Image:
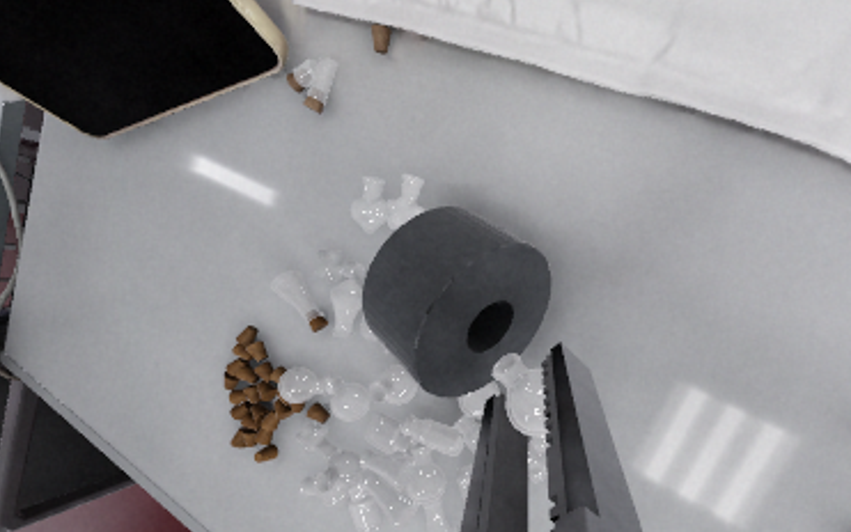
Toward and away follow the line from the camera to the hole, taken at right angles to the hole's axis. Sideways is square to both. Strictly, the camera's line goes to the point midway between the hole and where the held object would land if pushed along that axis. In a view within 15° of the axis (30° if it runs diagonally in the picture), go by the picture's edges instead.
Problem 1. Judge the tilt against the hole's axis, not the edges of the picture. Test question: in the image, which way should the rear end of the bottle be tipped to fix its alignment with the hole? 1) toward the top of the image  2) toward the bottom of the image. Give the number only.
1
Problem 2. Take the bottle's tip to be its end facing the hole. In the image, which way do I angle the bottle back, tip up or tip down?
Tip down
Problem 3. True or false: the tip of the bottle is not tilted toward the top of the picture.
False
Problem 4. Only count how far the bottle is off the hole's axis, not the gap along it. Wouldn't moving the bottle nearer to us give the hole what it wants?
No
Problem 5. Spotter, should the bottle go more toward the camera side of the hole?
No
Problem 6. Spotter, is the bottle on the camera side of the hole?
Yes
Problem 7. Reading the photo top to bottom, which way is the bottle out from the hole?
Toward the bottom
